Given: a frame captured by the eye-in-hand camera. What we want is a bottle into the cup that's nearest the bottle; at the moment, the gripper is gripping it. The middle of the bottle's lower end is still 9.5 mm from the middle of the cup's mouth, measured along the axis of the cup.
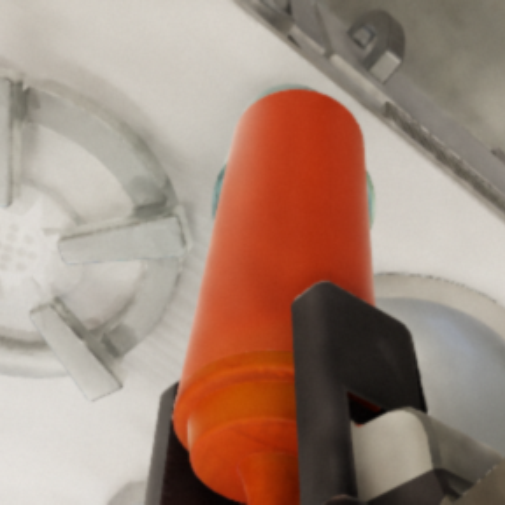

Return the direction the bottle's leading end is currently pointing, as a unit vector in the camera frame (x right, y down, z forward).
[0.05, -0.67, 0.74]
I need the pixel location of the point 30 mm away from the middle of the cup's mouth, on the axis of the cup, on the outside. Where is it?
(296, 260)
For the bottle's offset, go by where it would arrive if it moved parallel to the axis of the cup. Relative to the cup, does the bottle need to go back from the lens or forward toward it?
Back from the lens, 22.2 mm.
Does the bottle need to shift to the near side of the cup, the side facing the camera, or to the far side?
far
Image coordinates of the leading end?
(298, 146)
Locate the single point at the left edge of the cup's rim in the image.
(215, 215)
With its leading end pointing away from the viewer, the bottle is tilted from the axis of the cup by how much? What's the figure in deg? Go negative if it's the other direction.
-14
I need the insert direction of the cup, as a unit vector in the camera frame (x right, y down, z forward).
[-0.02, -0.47, 0.88]
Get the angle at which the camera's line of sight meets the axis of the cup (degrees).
25
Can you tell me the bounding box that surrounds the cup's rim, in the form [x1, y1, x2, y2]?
[216, 134, 371, 277]
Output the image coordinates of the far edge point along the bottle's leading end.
(302, 198)
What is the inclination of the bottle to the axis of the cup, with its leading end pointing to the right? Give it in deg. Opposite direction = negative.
5
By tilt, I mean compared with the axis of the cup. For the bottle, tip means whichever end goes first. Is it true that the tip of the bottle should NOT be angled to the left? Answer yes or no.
no
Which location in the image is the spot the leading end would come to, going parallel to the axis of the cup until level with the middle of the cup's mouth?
(297, 135)
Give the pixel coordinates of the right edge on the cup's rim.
(372, 204)
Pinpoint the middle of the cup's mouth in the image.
(293, 210)
